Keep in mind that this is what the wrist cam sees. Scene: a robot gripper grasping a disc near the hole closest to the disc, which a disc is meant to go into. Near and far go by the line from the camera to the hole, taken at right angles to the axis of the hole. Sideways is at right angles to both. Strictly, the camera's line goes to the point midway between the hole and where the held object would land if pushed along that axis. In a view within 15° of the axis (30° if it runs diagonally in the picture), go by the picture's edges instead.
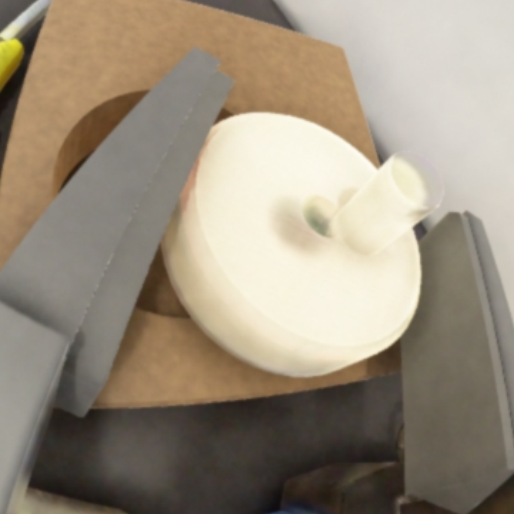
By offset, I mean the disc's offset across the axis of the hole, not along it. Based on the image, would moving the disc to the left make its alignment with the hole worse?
No
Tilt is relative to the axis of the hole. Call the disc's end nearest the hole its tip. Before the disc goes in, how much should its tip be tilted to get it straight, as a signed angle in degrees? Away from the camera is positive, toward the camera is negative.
+6.5°
